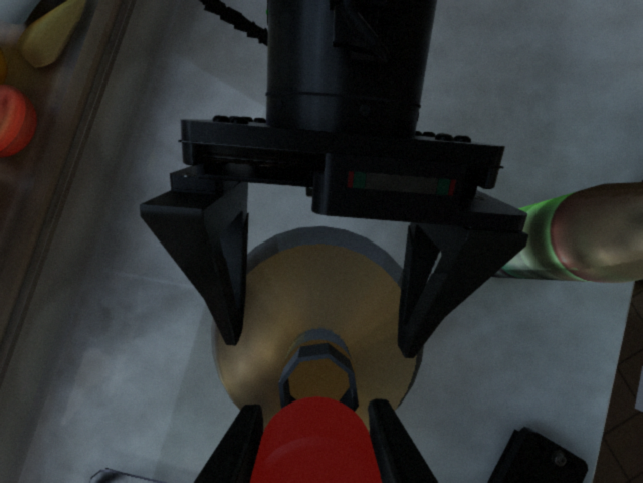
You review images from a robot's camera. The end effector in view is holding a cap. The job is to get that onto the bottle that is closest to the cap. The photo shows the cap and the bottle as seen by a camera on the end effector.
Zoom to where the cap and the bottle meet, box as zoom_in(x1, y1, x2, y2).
zoom_in(190, 293, 380, 483)
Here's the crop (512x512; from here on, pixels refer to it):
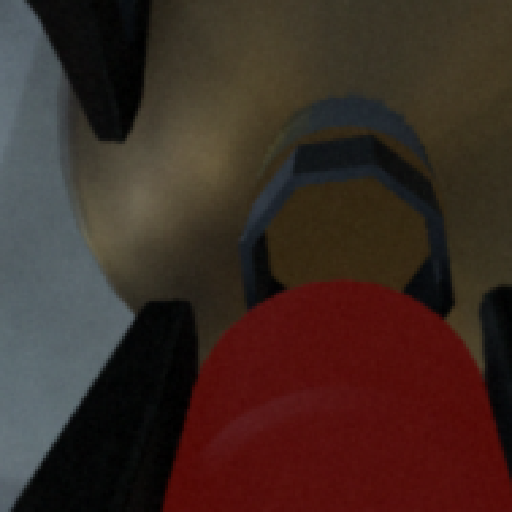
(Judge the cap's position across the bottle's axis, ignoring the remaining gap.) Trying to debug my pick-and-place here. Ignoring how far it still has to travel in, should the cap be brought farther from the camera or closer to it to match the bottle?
Closer
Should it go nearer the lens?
Yes
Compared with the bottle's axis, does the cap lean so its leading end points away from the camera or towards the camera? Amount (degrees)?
5.4° towards
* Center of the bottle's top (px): (347, 275)
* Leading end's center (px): (339, 420)
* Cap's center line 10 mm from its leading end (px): (340, 486)
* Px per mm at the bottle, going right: 8.4
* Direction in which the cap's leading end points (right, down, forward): [-0.02, -0.01, 1.00]
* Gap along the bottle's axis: 11 mm
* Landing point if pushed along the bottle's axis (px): (340, 371)
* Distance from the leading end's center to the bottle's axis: 11 mm
